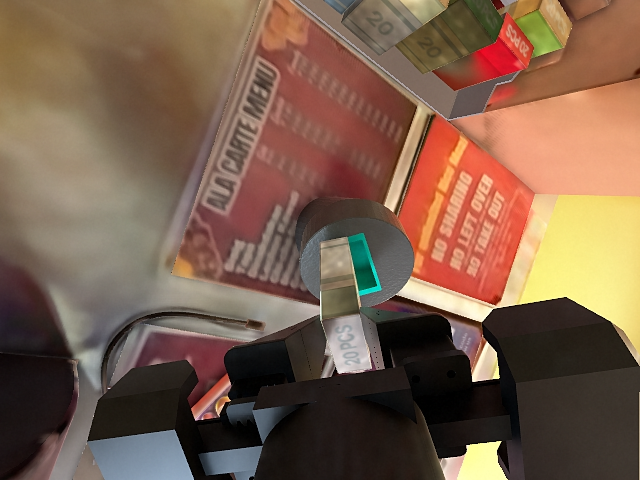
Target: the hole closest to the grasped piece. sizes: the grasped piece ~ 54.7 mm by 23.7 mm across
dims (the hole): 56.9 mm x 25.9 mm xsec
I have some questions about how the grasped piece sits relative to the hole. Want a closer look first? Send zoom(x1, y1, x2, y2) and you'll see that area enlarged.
zoom(210, 150, 420, 360)
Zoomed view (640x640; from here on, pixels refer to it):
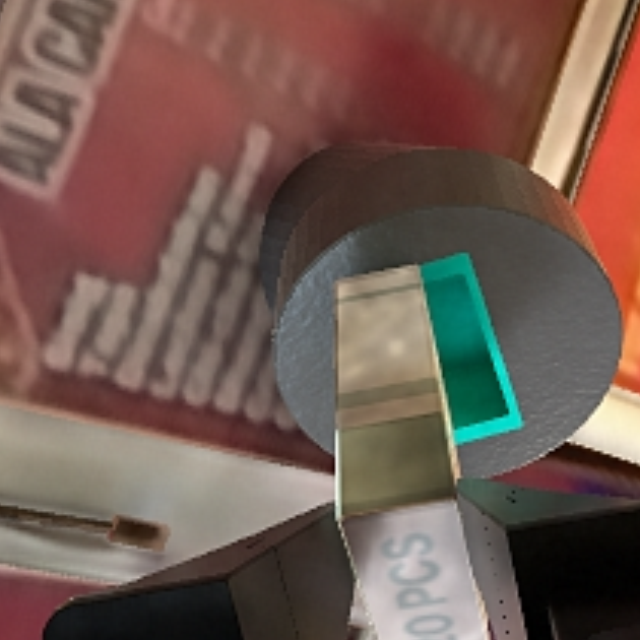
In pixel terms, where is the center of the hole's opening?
[447, 358]
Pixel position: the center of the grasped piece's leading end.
[394, 350]
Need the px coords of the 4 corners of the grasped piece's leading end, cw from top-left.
[332, 280], [418, 263], [450, 413], [373, 426]
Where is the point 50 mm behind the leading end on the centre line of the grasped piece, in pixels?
[407, 476]
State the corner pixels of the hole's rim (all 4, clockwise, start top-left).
[377, 297], [463, 272], [510, 414], [432, 435]
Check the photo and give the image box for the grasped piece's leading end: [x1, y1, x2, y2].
[332, 263, 450, 426]
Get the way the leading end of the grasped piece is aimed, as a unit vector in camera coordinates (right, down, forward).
[-0.01, -0.54, 0.84]
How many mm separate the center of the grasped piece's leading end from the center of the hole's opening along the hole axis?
11 mm
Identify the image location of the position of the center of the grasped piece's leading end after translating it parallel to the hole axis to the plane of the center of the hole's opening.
[392, 327]
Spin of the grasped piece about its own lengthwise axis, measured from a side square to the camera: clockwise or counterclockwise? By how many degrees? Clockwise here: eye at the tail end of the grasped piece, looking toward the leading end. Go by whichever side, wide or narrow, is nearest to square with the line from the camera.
counterclockwise, 6.1°
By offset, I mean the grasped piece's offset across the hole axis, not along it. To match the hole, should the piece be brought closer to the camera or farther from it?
Farther
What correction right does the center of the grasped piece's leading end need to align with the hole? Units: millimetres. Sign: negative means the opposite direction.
15
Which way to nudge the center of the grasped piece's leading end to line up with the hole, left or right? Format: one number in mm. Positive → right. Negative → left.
15
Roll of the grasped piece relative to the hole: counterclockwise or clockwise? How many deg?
clockwise, 6.6°
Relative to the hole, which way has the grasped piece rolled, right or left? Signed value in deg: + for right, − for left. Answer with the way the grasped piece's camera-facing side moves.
6.6
